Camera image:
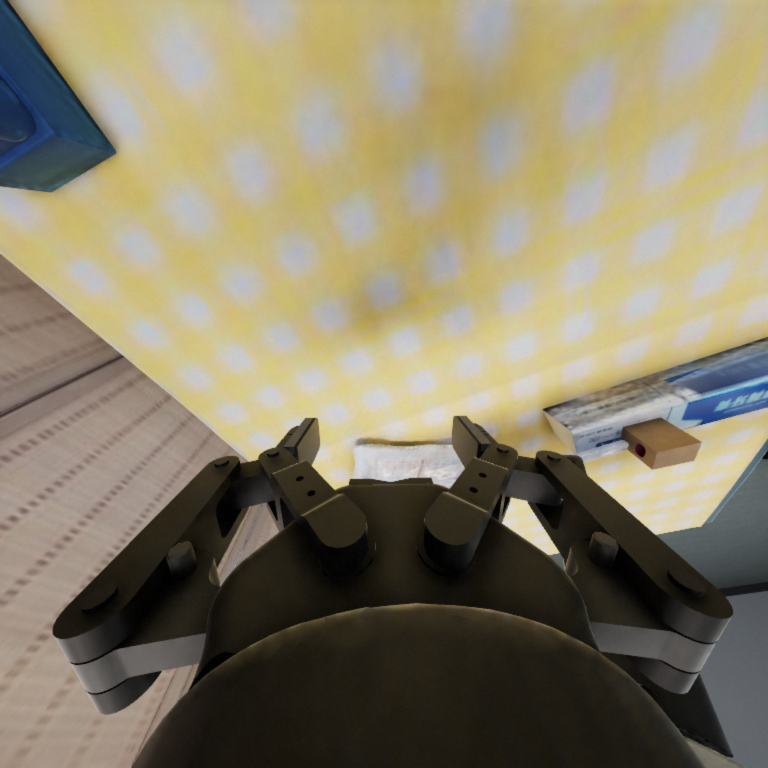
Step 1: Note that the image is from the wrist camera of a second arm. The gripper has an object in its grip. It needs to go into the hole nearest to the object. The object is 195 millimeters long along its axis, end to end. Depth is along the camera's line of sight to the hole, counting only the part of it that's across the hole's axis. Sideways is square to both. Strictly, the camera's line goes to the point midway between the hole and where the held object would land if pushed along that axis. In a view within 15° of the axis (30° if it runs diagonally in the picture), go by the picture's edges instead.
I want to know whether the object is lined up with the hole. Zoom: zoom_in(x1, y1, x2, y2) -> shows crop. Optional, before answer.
zoom_in(570, 380, 680, 490)
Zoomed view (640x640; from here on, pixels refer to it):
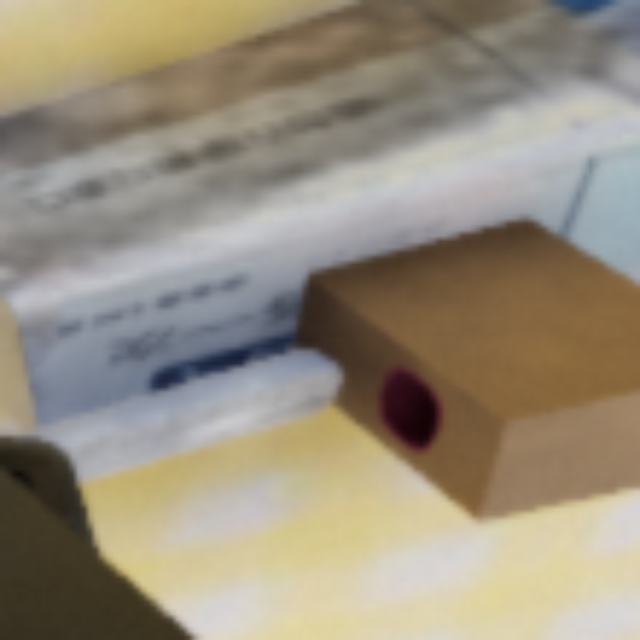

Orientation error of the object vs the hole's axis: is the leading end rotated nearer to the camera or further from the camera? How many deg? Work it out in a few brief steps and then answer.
If it were straight, the object would be seen about 60° from end-on
It's seen about 58° from end-on
Its rear end leans 60 - 58 = 2° nearer to the camera, so its leading end points further from the camera
Answer: 2° further

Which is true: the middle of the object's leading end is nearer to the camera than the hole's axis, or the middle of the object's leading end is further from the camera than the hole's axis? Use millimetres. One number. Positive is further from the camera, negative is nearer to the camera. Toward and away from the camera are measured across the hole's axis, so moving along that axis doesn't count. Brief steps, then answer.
Leading end at [335, 373], hole at [409, 409]
Gap along the axis ≈ 2.6 mm
Pushed straight in, it lands at [350, 369]
Its miss has a component of 26.3 px further from the camera
Scale that way ≈ 3.68 px/mm
Offset = 26.3 / 3.68 = 7.1 mm
Answer: 7.1

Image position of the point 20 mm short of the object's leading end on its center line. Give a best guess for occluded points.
[222, 404]

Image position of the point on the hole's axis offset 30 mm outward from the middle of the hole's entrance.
[224, 452]

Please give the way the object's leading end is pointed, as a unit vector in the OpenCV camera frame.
[0.93, -0.33, -0.13]
